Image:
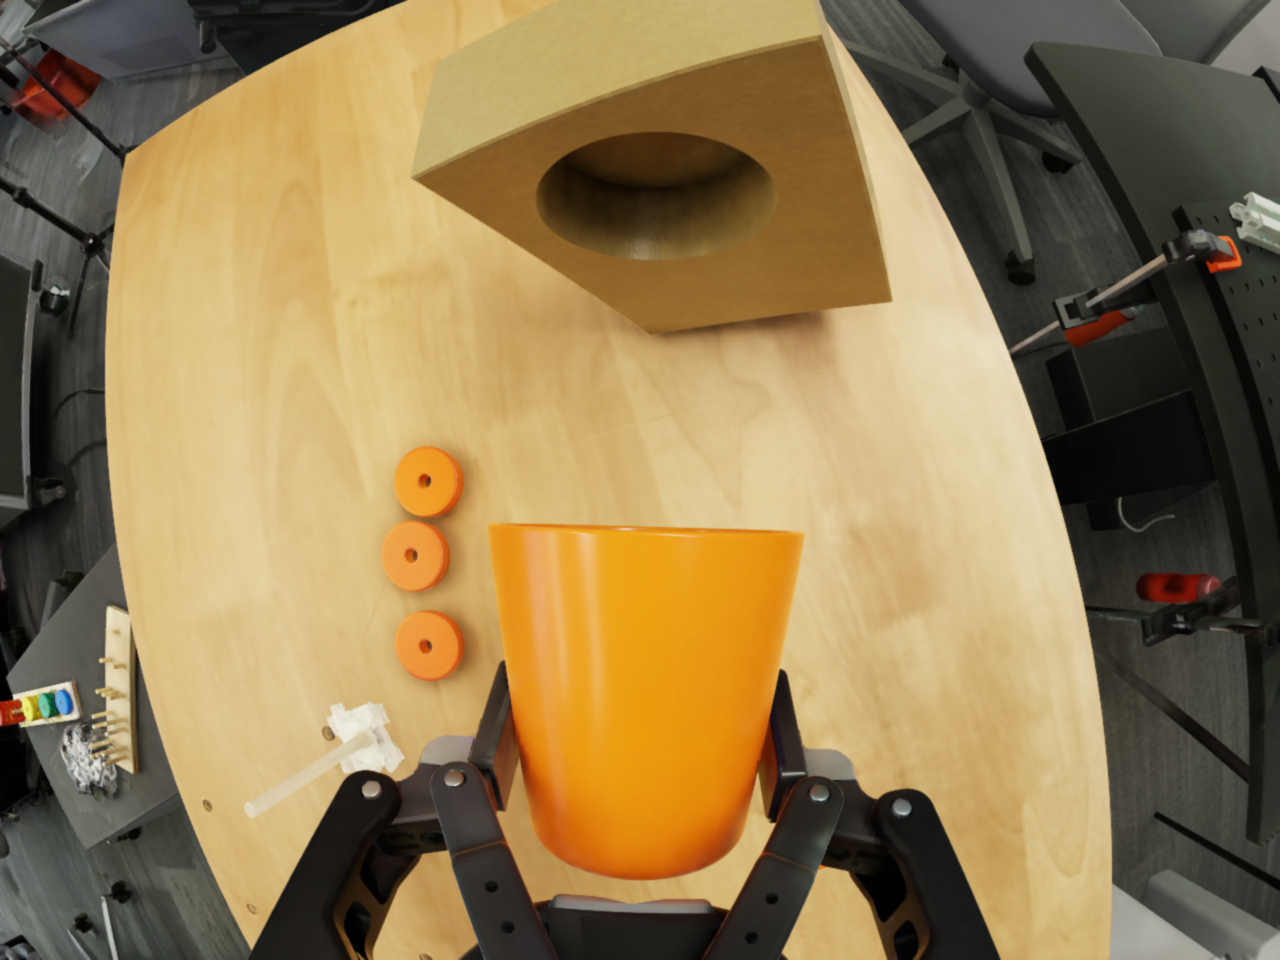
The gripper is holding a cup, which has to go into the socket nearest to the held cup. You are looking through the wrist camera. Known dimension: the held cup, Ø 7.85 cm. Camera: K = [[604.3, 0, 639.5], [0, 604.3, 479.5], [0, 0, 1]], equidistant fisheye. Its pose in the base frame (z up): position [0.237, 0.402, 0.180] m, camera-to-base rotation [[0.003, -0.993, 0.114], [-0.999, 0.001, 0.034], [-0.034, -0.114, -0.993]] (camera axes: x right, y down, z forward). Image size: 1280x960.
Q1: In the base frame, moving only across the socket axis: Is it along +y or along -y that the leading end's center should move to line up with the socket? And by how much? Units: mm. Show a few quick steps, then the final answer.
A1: Move right ≈ 3.1 mm, along [0.00, -1.00, -0.01]
Move farther from the camera ≈ 24.8 mm, along [0.00, 0.01, -1.00]
y: 3.1 × -1.0 + 24.8 × 0.01 = -2.9 mm
Answer: 2.9 mm -y
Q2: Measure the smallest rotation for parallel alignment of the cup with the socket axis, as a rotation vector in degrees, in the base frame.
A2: [0, 3, 2]
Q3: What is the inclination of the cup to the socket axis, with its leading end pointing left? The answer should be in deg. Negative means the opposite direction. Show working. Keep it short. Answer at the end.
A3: Leading end at (646, 528)
50 mm back along its center line: (640, 720)
If it were straight, that would be at (645, 723)
The difference has a component of 5.0 px left
At about 3.91 px/mm, that's 5.0 / 3.91 = 1.3 mm
Its back end leans asin(1.3 / 50) = 1° that way, so its leading end points right
Answer: -1
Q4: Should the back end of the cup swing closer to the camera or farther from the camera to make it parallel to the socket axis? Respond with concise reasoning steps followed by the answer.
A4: If it were straight, the cup would be seen about 88° from end-on
It's seen about 91° from end-on
Its back end leans 91 - 88 = 3° farther from the camera, so its leading end points closer to the camera
Answer: closer
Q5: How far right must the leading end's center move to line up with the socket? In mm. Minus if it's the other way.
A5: 3.1
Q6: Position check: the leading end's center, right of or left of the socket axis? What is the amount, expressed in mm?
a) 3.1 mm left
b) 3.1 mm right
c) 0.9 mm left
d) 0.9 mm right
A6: a
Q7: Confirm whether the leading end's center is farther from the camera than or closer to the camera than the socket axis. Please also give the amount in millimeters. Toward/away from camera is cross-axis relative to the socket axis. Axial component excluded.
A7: 24.8 mm closer
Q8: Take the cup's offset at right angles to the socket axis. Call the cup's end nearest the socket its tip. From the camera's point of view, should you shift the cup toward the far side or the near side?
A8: The far side
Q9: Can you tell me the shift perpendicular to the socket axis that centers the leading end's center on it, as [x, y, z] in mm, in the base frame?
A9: [0.0, -2.8, -24.8]
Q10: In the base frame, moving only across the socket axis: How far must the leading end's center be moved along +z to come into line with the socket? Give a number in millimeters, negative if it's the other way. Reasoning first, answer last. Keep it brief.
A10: Move right ≈ 3.1 mm, along [0.00, -1.00, -0.01]
Move farther from the camera ≈ 24.8 mm, along [0.00, 0.01, -1.00]
z: 3.1 × -0.01 + 24.8 × -1.0 = -24.8 mm
Answer: -24.8
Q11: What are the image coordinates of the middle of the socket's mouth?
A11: (656, 206)
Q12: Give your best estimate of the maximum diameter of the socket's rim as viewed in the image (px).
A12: 241
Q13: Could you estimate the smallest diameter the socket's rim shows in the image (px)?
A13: 128
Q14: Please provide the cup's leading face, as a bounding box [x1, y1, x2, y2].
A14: [487, 522, 804, 532]
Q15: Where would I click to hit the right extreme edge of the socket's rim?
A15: (775, 209)
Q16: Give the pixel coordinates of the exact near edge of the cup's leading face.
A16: (643, 530)
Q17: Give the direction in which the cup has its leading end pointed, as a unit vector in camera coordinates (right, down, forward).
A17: [0.03, -1.00, 0.07]
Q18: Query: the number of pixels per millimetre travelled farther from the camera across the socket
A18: 1.6
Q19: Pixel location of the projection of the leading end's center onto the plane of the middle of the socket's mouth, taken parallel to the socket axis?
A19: (646, 163)
